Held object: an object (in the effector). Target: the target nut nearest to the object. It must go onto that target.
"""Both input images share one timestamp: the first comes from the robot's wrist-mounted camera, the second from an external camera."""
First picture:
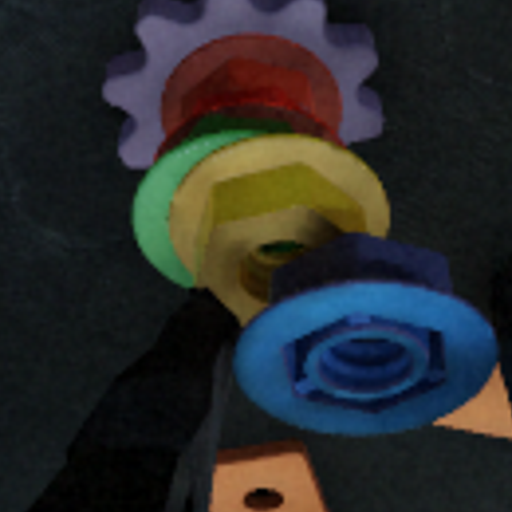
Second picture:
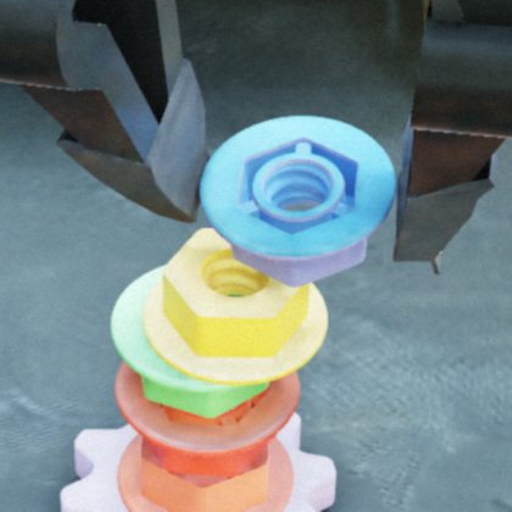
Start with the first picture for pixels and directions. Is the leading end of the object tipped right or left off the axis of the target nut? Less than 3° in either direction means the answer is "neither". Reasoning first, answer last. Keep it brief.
Leading end at (362, 295)
10 mm back along its center line: (365, 353)
If it were straight, that would be at (370, 347)
The difference has a component of 5.6 px left
At about 7.64 px/mm, that's 5.6 / 7.64 = 0.7 mm
Its back end leans asin(0.7 / 10) = 4° that way, so its leading end points right
Final answer: right
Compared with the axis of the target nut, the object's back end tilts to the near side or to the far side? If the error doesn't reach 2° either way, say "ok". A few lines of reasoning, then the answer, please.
Leading end at (362, 295)
10 mm back along its center line: (365, 353)
If it were straight, that would be at (370, 347)
The difference has a component of 5.3 px to the far side
At about 5.0 px/mm, that's 5.3 / 5.0 = 1.1 mm
Its back end leans asin(1.1 / 10) = 6° that way, so its leading end points to the near side
Final answer: far side
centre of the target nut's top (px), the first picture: (281, 274)
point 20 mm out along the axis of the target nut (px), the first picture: (288, 375)
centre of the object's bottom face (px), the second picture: (301, 231)
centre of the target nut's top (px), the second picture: (236, 271)
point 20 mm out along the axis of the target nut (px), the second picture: (238, 188)
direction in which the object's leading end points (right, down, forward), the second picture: [0.06, 0.68, 0.73]
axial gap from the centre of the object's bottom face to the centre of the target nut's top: 9.1 mm
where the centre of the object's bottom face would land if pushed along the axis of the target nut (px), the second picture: (299, 268)
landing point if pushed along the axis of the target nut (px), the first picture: (356, 251)
